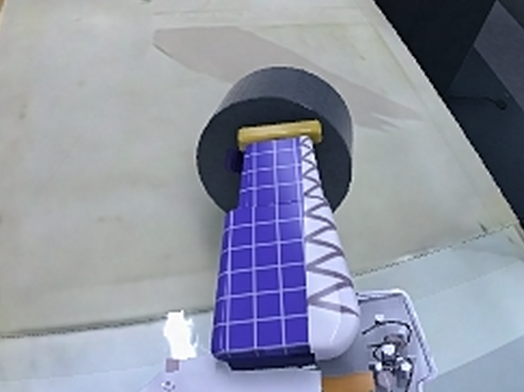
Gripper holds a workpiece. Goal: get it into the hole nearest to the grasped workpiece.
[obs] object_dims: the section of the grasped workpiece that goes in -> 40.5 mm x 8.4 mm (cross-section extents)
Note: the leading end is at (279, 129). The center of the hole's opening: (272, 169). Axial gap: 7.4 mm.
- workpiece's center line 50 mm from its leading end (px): (284, 205)
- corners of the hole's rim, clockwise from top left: (232, 149), (316, 168), (311, 189), (229, 170)
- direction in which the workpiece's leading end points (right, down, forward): [-0.08, -0.58, 0.81]
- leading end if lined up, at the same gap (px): (270, 177)
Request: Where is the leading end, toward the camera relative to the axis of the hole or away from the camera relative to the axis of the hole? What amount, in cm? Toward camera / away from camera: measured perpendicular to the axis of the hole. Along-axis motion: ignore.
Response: toward, 2.87 cm
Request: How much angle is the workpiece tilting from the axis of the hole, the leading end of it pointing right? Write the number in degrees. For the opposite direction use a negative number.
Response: -14
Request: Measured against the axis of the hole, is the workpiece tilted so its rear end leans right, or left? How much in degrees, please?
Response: right, 14°
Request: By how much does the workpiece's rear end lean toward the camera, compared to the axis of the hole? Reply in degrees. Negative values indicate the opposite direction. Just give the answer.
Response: -11
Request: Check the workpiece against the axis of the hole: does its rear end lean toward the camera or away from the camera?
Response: away
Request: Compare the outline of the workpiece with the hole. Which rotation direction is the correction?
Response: Clockwise
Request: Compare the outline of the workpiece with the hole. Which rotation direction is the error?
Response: Counterclockwise
